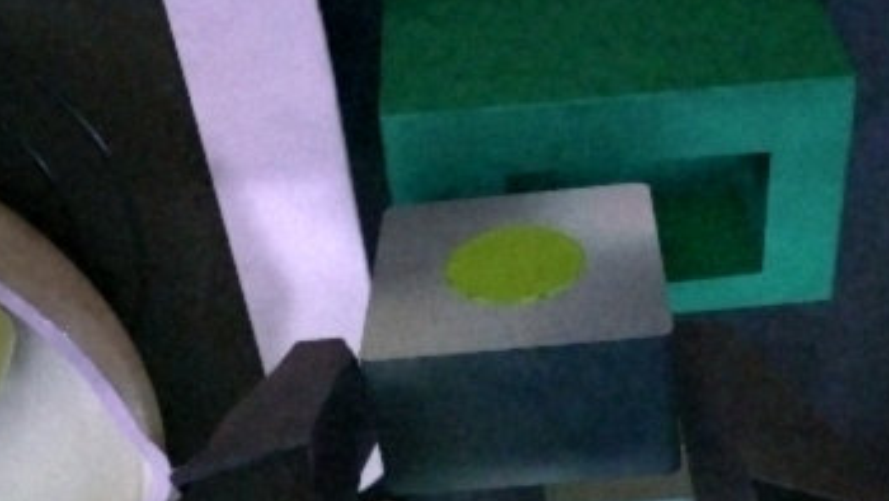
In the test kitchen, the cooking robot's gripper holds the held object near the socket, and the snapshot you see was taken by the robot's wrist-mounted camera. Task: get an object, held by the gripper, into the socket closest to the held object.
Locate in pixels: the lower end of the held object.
[523, 257]
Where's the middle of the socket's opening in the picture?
[637, 225]
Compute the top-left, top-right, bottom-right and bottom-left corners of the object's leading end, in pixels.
[385, 206], [648, 181], [656, 306], [407, 328]
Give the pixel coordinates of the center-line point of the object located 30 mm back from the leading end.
[524, 383]
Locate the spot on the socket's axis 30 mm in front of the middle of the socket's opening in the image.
[668, 361]
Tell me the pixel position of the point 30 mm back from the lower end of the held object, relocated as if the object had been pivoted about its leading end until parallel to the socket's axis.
[539, 402]
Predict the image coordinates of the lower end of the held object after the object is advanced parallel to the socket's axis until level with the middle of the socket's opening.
[520, 230]
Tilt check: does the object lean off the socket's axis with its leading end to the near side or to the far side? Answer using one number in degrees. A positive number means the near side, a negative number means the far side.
-7
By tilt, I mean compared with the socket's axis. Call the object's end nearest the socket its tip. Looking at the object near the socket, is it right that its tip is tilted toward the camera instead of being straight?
No
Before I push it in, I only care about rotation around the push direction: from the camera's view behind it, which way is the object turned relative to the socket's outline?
Counterclockwise
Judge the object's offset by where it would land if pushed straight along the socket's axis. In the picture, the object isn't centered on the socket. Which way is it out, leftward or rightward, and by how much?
Leftward, 17 mm
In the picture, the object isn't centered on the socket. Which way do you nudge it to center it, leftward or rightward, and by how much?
Rightward, 17 mm
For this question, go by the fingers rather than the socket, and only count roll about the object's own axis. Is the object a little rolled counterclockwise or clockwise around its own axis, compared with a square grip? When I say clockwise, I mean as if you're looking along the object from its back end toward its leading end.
counterclockwise
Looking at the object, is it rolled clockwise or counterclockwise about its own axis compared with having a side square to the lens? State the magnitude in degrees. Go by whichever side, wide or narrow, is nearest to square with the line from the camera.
counterclockwise, 6°
